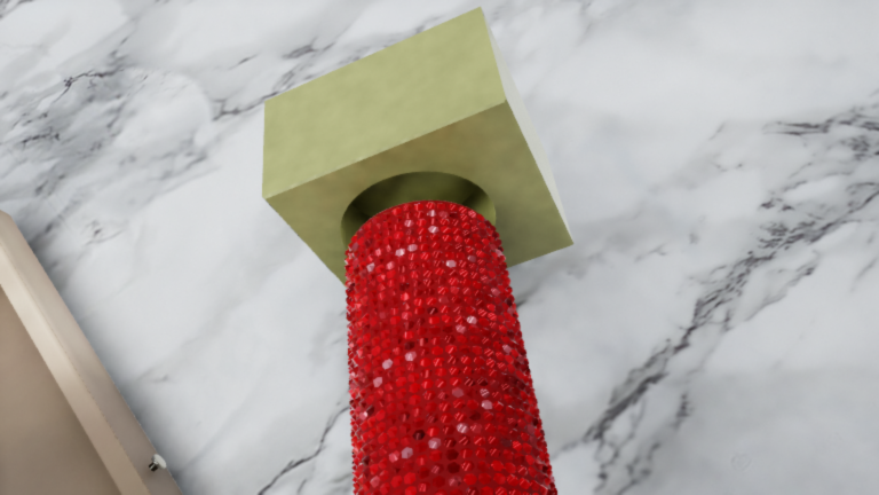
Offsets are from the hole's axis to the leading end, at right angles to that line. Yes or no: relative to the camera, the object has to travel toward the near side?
No

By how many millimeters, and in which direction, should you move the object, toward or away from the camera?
2.2 mm away from the camera

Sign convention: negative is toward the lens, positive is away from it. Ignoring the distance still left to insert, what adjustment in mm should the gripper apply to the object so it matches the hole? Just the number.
2.2
